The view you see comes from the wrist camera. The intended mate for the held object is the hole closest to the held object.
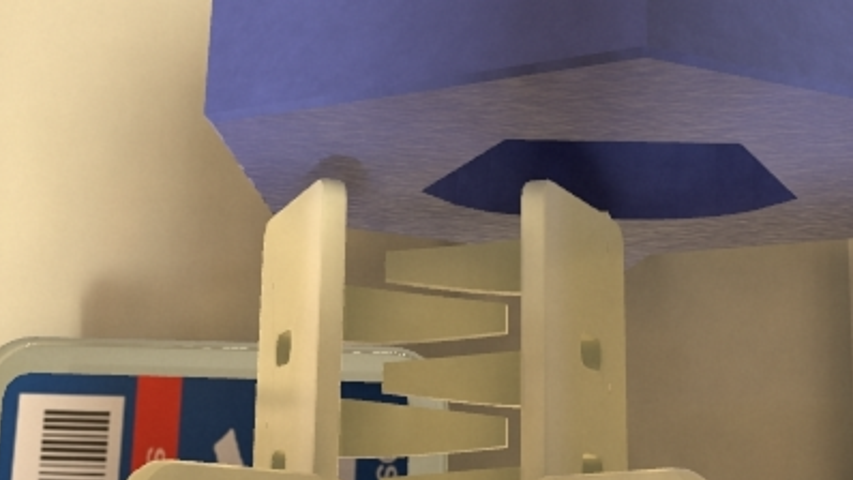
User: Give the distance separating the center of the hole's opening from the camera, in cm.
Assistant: 14.6 cm
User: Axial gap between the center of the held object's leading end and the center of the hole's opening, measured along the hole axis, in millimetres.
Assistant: 3 mm
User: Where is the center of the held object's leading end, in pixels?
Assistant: (441,210)
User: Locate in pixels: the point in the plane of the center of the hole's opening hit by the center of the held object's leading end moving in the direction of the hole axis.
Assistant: (442,177)
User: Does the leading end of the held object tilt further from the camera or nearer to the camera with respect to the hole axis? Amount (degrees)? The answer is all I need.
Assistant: 0.7 deg further
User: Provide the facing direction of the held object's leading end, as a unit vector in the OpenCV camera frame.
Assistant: [0.02, -0.96, 0.28]
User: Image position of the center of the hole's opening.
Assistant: (610,184)
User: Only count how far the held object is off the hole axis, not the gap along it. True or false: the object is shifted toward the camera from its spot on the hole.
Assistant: True
